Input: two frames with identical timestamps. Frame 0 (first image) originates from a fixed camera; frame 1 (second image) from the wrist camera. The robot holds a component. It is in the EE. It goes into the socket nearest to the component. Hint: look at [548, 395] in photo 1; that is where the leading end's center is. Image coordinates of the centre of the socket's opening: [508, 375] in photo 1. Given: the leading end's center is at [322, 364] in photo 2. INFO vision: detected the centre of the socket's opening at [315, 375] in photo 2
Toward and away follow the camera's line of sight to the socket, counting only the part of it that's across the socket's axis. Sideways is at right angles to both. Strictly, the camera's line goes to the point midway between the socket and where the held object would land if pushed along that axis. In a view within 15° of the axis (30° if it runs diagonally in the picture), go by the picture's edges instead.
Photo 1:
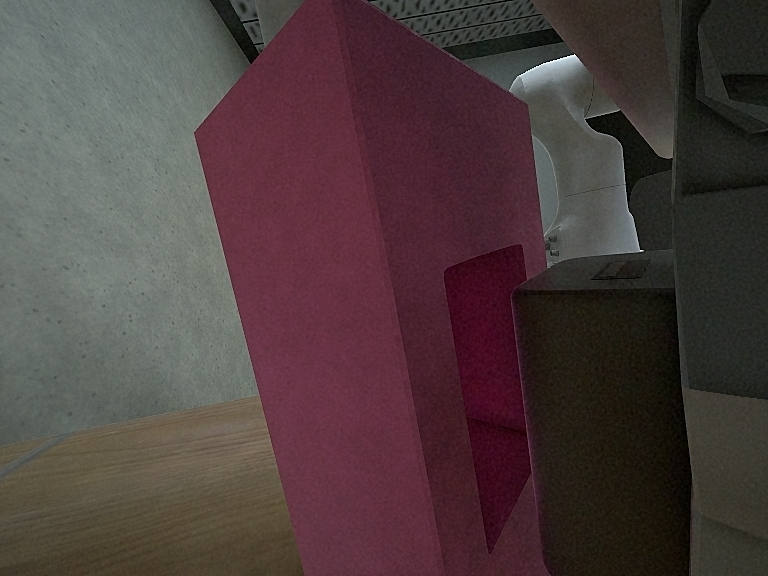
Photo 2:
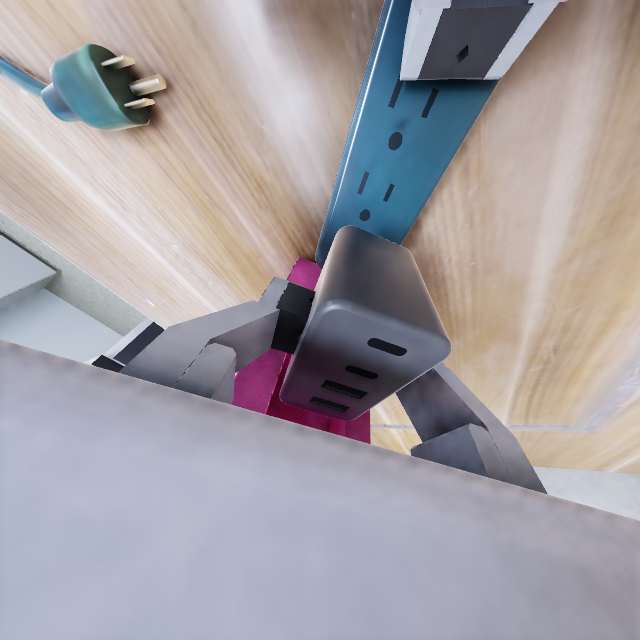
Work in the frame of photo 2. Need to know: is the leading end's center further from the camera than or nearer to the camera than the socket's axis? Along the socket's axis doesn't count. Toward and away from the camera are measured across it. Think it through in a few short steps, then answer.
Photo 2: leading end at [322, 364], socket at [315, 375]
Photo 1: leading end at [548, 395], socket at [508, 375]
Let g be the gap along the axis, d the offset away from photo 2's camera, and s the offset to the right in photo 2
s ≈ 0.2 mm
In photo 2 it looks 5.5 mm out along the axis: 0.5 g + 0.86 d = 5.5
In photo 1 it looks 6.5 mm out along the axis: 0.93 g + 0.06 d - 0.36 s = 6.5
Solving: g = 6.9 mm, d = 2.4 mm
So: Further

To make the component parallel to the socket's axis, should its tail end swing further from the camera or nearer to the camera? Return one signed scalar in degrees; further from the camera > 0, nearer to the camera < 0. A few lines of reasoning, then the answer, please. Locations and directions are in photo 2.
If it were straight, the component would be seen about 34° from end-on
It's seen about 35° from end-on
Its tail end leans 35 - 34 = 1° further from the camera, so its leading end points nearer to the camera
So: -1

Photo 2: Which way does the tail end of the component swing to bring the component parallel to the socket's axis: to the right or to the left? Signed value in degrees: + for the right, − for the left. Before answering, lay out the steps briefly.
Leading end at [322, 364]
50 mm back along its center line: [381, 275]
If it were straight, that would be at [376, 275]
The difference has a component of 4.7 px to the right
At about 3.73 px/mm, that's 4.7 / 3.73 = 1.3 mm
Its tail end leans asin(1.3 / 50) = 1° that way, so its leading end points to the left
So: -1

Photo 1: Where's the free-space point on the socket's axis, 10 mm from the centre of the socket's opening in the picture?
[568, 383]

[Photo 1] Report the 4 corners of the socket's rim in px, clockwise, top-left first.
[442, 268], [522, 241], [547, 439], [489, 557]

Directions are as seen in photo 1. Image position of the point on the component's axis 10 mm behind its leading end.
[621, 409]

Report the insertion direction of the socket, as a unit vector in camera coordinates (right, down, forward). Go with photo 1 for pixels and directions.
[-0.73, 0.05, 0.68]

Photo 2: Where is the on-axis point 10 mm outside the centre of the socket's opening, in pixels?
[321, 365]

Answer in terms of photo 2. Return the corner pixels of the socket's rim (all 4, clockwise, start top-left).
[294, 328], [350, 346], [344, 440], [262, 418]

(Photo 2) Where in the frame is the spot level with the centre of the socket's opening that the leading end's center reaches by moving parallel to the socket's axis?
[317, 371]

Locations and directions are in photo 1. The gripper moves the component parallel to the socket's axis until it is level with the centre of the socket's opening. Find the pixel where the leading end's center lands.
[507, 388]
